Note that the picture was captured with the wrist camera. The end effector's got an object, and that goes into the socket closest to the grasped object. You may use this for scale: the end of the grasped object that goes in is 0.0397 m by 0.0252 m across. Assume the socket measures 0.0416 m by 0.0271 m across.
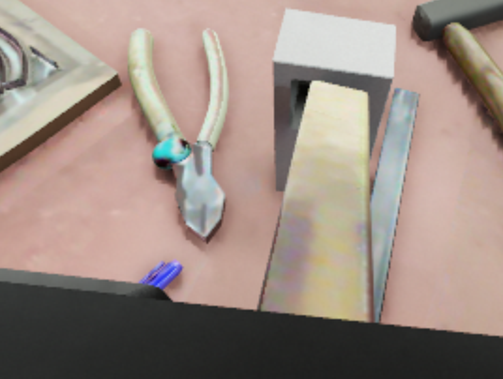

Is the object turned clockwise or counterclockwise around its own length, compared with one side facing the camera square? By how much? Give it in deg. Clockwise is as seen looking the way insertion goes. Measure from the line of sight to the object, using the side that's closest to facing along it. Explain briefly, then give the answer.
Across its leading end, its midline runs from [302, 118] to [357, 130]
Square to the camera, that would run from [302, 121] to [358, 127]
So it's rolled about 7° clockwise
So: 7° clockwise
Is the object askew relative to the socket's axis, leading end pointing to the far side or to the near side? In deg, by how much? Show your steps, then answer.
If it were straight, the object would be seen about 56° from end-on
It's seen about 28° from end-on
Its tail end leans 56 - 28 = 28° to the near side, so its leading end points to the far side
So: 28° to the far side
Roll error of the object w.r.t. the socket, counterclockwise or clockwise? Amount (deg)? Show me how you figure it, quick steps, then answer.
Across its leading end, its midline runs from [302, 118] to [357, 130]
Matched to the socket, that would run from [302, 121] to [358, 128]
So it's rolled about 6° clockwise
So: 6° clockwise
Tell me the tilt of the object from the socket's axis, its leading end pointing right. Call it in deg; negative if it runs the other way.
0
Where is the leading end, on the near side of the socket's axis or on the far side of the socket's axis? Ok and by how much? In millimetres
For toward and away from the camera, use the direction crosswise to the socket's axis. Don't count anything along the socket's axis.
16.9 mm to the near side
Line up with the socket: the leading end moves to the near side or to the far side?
Far side
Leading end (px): [330, 124]
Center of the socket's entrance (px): [317, 108]
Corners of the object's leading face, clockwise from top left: [312, 78], [369, 91], [347, 167], [294, 156]
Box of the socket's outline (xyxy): [289, 78, 349, 135]
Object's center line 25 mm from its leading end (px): [327, 153]
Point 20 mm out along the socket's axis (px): [312, 143]
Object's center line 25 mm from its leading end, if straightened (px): [323, 174]
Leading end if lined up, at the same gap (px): [312, 142]
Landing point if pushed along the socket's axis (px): [335, 90]
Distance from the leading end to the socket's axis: 18.3 mm
